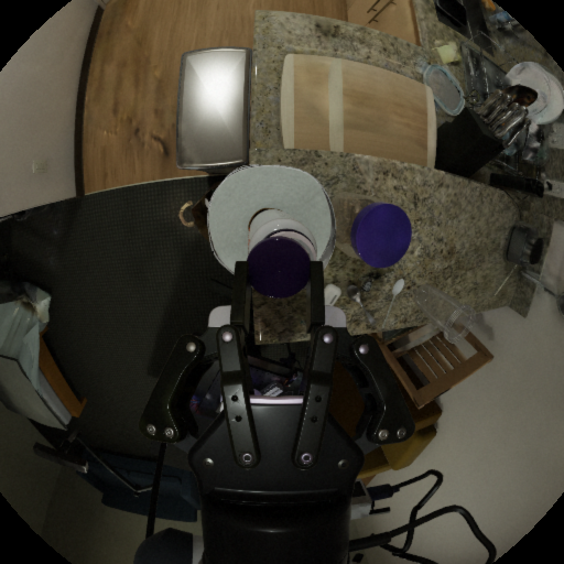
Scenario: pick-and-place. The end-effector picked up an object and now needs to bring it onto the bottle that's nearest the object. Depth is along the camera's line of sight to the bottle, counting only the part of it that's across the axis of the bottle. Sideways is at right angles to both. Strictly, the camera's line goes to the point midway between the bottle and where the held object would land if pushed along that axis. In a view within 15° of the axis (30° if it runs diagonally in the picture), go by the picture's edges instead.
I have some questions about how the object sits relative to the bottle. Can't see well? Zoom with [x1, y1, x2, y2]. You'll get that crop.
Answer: [200, 180, 350, 330]
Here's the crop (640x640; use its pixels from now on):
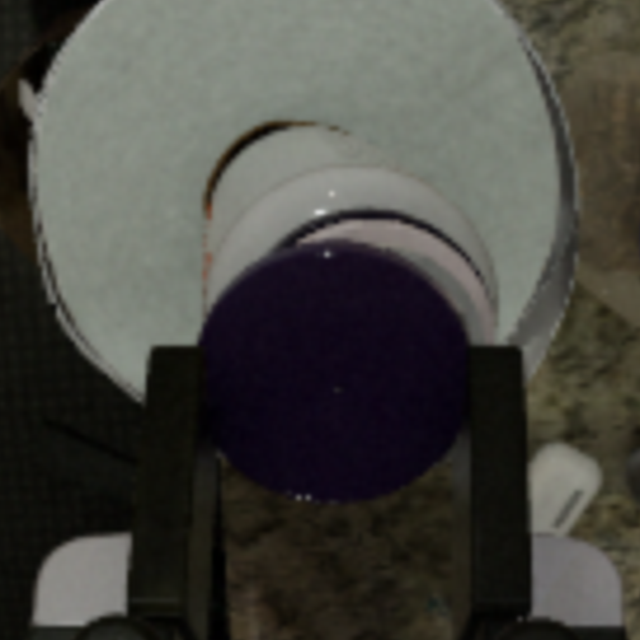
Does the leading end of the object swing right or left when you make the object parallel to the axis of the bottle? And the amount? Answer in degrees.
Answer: 8 degrees left
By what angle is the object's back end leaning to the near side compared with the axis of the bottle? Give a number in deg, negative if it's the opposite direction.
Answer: -1
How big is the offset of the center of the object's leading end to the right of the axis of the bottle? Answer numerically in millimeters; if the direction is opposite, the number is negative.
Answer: -6.2
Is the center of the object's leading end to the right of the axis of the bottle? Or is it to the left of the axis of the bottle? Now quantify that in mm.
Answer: 6.2 mm left
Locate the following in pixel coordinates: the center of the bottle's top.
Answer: (375,356)
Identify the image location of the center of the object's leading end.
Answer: (333,370)
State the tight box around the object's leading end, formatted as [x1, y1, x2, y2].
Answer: [195, 238, 470, 489]
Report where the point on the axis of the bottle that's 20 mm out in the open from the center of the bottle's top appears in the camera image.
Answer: (402,409)
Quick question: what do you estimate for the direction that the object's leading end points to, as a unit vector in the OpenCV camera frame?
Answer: [-0.01, -0.46, 0.89]
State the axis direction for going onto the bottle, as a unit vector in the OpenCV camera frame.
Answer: [-0.14, -0.40, 0.91]
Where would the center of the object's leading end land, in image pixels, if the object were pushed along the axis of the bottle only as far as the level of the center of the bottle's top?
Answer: (329,358)
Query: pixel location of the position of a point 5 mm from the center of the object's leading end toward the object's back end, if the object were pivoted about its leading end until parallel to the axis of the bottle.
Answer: (338,383)
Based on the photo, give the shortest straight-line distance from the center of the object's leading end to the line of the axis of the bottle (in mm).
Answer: 6.7
